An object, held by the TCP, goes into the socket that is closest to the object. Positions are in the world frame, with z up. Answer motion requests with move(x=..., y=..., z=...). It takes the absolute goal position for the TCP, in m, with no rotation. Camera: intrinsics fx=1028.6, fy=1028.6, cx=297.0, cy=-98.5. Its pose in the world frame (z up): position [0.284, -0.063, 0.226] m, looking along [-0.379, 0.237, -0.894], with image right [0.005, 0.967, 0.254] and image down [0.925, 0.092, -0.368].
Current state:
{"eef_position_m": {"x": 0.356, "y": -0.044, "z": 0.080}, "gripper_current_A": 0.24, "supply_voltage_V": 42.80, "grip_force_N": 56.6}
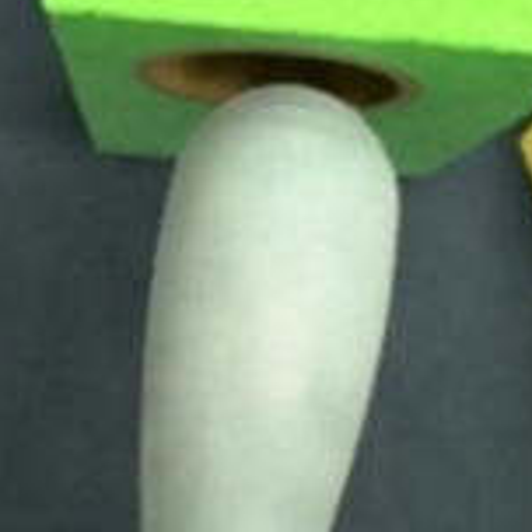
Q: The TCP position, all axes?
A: {"x": 0.356, "y": -0.044, "z": 0.080}
